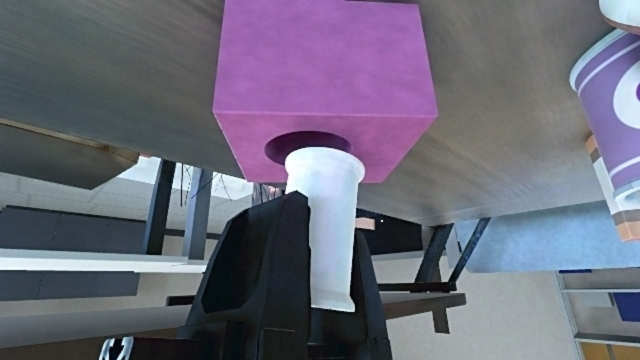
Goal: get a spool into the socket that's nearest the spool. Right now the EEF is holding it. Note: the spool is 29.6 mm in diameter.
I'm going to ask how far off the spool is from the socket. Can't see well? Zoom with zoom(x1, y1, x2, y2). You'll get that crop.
zoom(200, 120, 410, 330)
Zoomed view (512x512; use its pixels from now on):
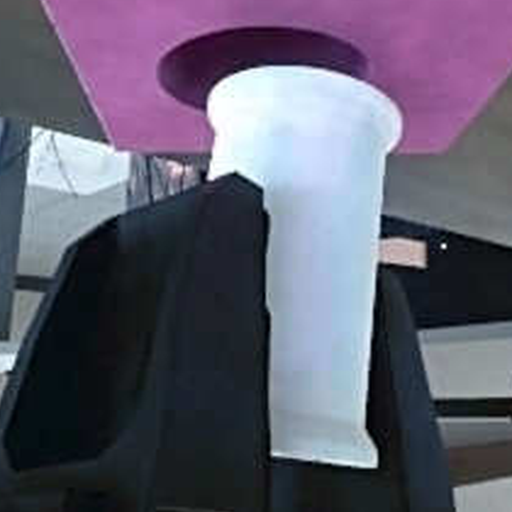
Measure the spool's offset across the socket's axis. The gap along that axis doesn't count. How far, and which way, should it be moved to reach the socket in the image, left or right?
6 mm left
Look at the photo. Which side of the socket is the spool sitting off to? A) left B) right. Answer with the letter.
B
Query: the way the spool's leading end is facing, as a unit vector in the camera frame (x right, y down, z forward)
[0.12, -0.90, 0.41]
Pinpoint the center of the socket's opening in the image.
(265, 79)
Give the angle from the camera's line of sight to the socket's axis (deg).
65
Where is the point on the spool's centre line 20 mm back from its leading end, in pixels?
(287, 240)
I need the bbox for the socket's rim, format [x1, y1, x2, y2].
[157, 26, 371, 118]
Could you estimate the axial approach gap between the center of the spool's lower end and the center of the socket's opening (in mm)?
6
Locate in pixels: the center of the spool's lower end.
(304, 115)
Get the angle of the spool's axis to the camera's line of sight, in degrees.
63
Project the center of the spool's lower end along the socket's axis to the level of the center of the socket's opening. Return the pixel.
(303, 80)
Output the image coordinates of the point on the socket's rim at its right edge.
(371, 76)
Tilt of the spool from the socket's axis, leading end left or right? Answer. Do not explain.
Right
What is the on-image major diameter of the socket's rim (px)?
214
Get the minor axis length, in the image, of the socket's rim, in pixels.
92
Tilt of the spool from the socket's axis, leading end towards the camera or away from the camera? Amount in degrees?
5° away
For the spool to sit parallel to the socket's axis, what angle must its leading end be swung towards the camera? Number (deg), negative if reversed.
5
